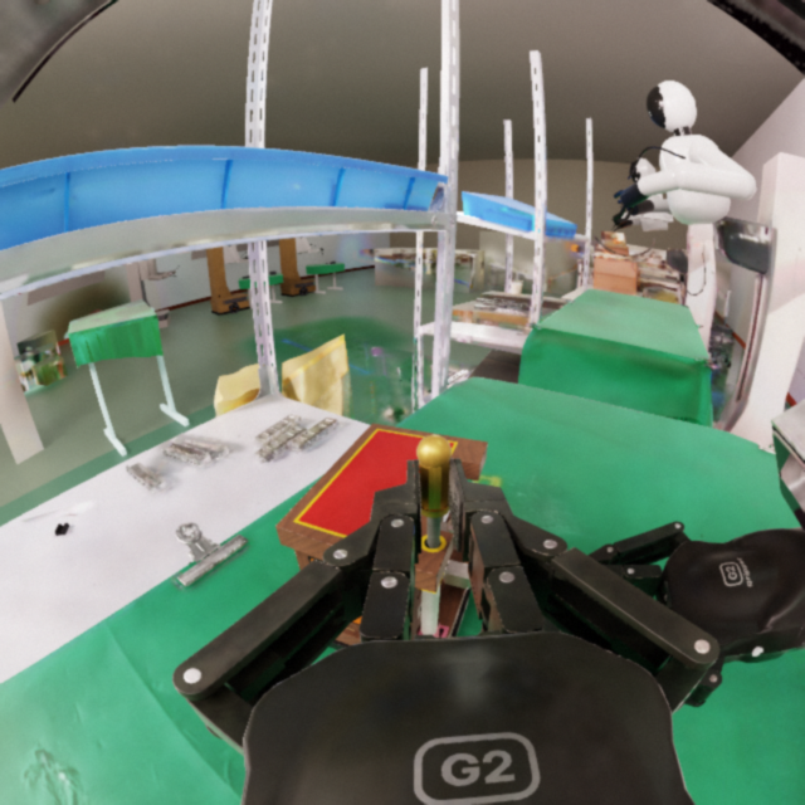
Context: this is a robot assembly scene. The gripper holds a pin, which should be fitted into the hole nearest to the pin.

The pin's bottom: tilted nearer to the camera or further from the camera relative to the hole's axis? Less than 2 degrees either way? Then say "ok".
ok

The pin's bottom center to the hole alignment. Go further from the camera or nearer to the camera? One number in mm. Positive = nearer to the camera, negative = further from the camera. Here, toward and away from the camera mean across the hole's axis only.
-4

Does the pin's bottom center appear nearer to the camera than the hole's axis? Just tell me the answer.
yes

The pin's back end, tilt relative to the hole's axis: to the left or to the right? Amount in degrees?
left, 1 degree

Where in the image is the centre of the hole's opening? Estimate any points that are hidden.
(432, 542)

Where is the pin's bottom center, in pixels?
(433, 546)

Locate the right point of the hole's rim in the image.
(440, 543)

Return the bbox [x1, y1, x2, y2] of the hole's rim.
[425, 537, 440, 548]

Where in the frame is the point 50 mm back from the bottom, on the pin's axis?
(434, 458)

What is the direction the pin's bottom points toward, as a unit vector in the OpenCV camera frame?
[0.04, 0.91, 0.41]

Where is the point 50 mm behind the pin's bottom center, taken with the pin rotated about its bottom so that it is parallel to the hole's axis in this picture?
(436, 459)

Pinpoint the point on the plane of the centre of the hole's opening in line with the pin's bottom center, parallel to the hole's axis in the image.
(433, 548)
